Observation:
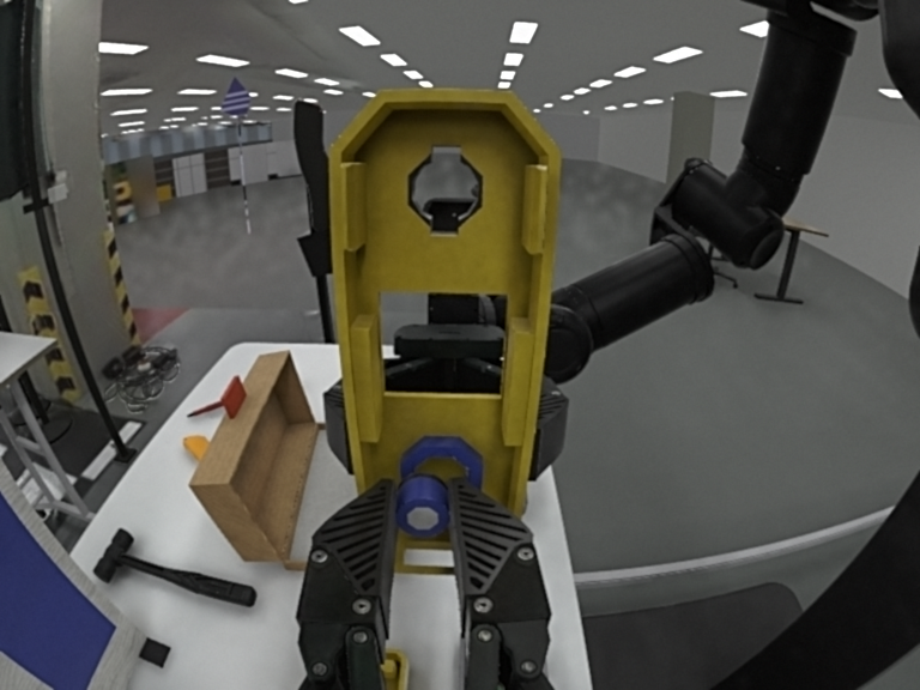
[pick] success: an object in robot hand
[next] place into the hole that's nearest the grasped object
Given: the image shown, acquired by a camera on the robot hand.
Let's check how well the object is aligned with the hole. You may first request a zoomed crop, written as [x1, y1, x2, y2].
[350, 410, 500, 560]
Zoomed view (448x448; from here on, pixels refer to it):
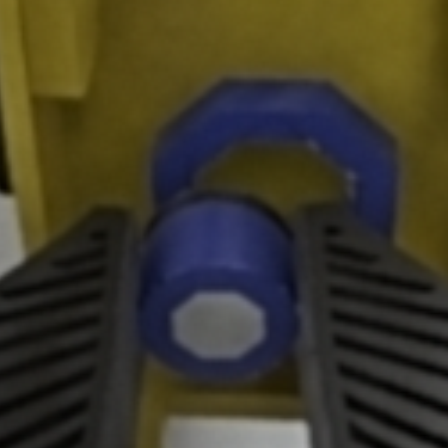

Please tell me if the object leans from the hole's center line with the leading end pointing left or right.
Left

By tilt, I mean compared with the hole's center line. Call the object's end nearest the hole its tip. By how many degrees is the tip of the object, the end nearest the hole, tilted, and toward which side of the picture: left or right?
4° to the left

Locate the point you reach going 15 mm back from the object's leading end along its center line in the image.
[218, 304]

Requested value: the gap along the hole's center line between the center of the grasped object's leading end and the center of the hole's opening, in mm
2.5 mm

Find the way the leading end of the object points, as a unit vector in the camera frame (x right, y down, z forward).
[-0.08, -0.33, 0.94]

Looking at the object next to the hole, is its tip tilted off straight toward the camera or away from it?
Its tip is tilted off away from the camera.

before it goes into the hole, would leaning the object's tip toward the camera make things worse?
no

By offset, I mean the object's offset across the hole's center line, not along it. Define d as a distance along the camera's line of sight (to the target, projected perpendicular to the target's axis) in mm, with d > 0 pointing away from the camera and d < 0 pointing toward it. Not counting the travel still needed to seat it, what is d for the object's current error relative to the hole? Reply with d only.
4.5

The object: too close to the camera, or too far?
Too far

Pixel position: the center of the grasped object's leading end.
[217, 237]

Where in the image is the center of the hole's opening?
[273, 208]

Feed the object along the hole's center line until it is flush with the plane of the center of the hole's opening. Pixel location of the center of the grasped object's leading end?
[218, 226]

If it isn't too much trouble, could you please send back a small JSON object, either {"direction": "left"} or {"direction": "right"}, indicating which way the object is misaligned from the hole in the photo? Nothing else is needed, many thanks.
{"direction": "left"}
